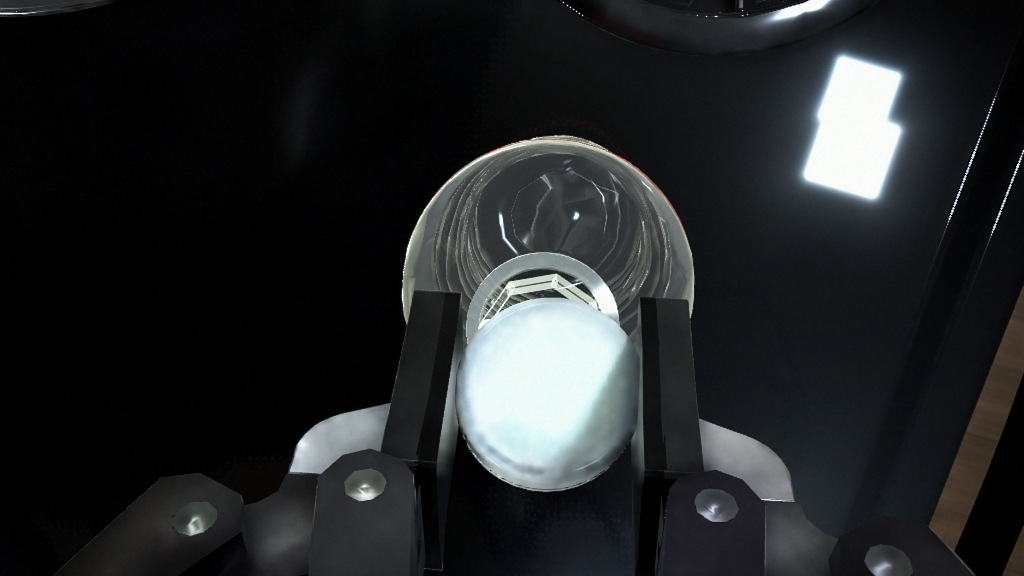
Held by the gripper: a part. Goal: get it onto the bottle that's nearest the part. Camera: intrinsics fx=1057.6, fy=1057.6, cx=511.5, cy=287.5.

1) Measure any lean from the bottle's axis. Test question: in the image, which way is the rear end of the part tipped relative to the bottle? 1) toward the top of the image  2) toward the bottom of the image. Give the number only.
1
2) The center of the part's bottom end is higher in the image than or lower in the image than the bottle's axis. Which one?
Lower
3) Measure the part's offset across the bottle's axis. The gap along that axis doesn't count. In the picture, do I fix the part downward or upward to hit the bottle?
Fix it upward in the picture.
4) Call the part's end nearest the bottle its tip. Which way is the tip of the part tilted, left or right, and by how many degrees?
Left, 2 degrees
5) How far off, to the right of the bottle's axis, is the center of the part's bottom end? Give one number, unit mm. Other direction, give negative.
2.2
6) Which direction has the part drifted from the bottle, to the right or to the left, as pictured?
It has drifted to the right.
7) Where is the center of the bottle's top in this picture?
[541, 343]
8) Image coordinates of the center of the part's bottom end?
[548, 399]
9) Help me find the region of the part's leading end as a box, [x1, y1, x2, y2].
[457, 312, 639, 491]
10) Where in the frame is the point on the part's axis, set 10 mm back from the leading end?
[548, 387]
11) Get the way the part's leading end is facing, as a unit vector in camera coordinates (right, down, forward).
[0.03, 0.28, 0.96]
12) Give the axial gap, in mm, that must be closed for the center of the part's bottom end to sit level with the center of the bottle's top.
Unclear from nearly end-on: probably 14 to 34 mm. A side view would help.
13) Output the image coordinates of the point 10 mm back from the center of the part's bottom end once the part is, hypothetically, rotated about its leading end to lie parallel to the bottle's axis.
[545, 419]
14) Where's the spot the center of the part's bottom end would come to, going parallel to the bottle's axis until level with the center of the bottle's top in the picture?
[553, 358]
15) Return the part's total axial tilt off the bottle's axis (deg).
26°
